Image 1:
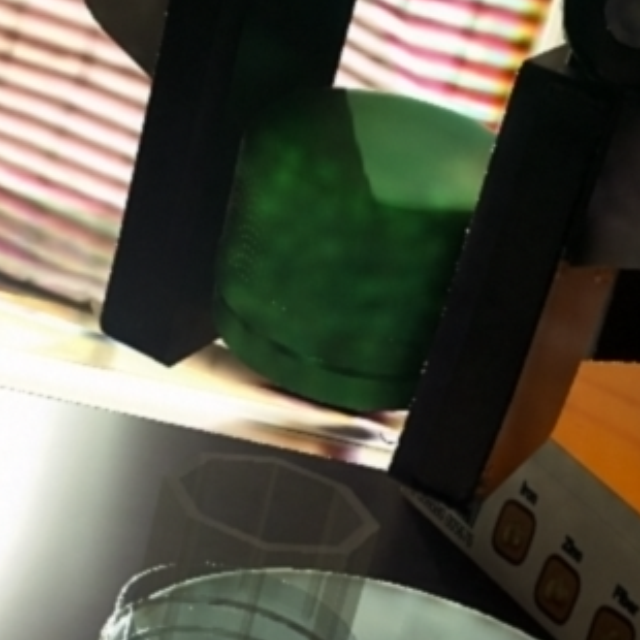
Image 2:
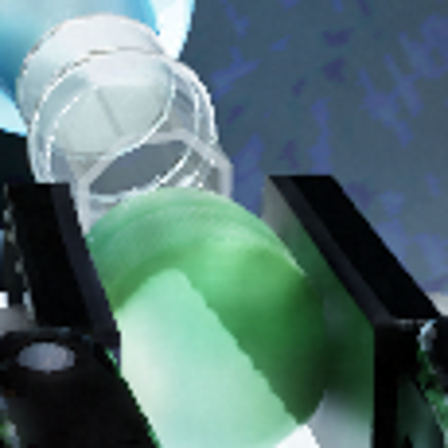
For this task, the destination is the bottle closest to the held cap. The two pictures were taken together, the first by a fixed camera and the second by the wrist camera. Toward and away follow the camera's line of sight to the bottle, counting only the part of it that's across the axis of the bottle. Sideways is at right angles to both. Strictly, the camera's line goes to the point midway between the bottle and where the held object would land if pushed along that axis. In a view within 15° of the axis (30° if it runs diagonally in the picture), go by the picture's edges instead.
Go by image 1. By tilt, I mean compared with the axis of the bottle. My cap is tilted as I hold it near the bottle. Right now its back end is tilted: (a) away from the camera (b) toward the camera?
b
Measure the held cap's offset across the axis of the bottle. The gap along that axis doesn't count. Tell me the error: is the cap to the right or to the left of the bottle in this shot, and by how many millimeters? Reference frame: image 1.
To the right, 2.8 millimeters
